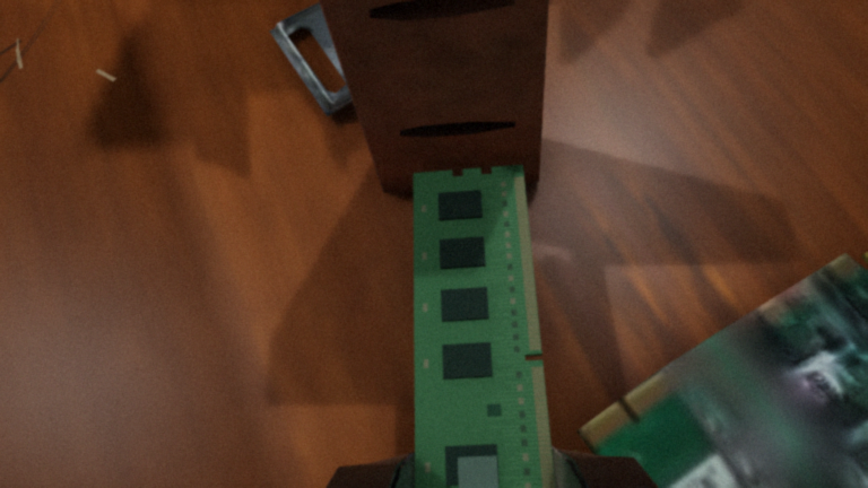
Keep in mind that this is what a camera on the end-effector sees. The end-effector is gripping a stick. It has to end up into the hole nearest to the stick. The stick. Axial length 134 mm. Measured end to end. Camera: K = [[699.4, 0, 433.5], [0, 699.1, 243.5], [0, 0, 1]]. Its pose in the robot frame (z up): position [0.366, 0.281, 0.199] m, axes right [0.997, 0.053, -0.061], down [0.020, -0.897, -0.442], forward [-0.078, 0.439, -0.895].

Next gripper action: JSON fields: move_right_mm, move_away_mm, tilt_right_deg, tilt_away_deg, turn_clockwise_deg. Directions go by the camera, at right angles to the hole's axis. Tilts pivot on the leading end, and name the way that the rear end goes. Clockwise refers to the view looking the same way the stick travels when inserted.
{"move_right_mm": -2.5, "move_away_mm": 2.1, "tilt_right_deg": 0, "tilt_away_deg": 3, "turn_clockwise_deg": 0}

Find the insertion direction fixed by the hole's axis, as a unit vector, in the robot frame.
[-0.07, 1.00, 0.00]

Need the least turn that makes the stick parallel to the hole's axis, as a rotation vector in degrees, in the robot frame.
[3, 0, 0]

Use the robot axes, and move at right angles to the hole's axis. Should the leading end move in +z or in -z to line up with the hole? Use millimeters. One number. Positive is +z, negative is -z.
-2.1

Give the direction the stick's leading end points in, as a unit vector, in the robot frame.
[-0.06, 1.00, -0.05]

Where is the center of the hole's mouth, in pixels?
(457, 129)

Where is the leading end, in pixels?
(467, 169)

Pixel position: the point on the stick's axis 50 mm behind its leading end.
(474, 341)

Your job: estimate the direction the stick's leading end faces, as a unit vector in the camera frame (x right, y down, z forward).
[-0.01, -0.87, 0.49]

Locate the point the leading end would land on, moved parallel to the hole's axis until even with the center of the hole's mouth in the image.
(465, 124)
